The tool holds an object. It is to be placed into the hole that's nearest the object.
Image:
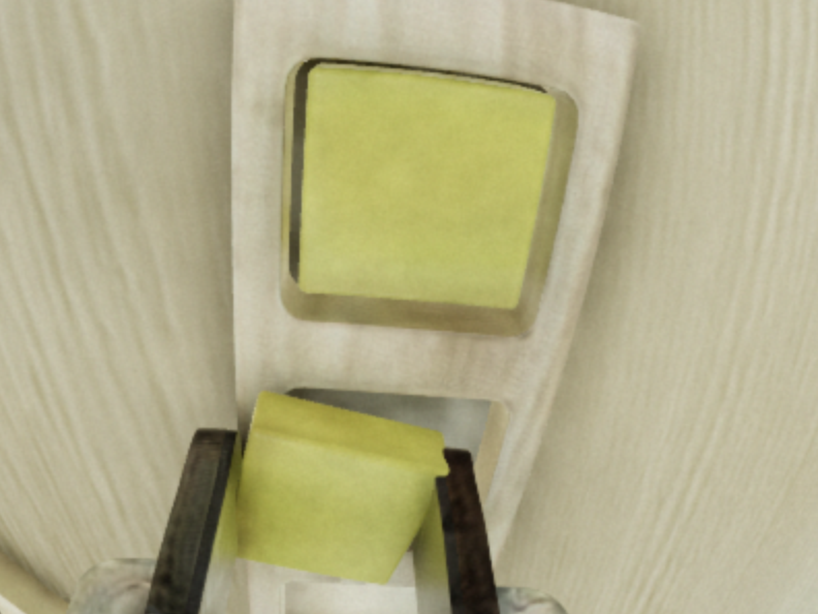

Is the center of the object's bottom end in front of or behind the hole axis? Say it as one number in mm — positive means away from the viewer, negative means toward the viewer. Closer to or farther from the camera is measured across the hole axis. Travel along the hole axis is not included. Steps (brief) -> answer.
Leading end at (329, 475), hole at (386, 481)
Gap along the axis ≈ 1.0 mm
Pushed straight in, it lands at (330, 471)
Its miss has a component of 11.2 px toward the viewer
Scale that way ≈ 4.1 px/mm
Offset = 11.2 / 4.1 = 2.7 mm
Answer: -2.7

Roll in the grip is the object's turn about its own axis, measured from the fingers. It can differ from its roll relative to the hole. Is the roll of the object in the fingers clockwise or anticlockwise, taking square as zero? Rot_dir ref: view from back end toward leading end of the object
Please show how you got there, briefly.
Across its leading end, its midline runs from (243, 455) to (412, 492)
Square in the fingers, that would run from (242, 468) to (417, 480)
So it's rolled about 12° clockwise
Answer: clockwise

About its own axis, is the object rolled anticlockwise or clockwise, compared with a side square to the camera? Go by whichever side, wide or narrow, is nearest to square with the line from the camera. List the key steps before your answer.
Across its leading end, its midline runs from (243, 455) to (412, 492)
Square to the camera, that would run from (242, 470) to (417, 478)
So it's rolled about 13° clockwise
Answer: clockwise

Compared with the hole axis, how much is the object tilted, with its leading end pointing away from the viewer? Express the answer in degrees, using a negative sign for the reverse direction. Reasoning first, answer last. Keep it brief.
If it were straight, the object would be seen about 42° from end-on
It's seen about 45° from end-on
Its back end leans 45 - 42 = 3° away from the viewer, so its leading end points toward the viewer
Answer: -3

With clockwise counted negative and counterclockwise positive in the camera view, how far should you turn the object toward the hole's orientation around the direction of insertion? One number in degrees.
+12°

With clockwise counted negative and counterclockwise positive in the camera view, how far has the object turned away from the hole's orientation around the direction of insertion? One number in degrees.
-12°
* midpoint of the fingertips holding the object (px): (331, 469)
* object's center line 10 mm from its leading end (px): (327, 517)
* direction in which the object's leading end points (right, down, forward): [0.02, -0.59, 0.81]
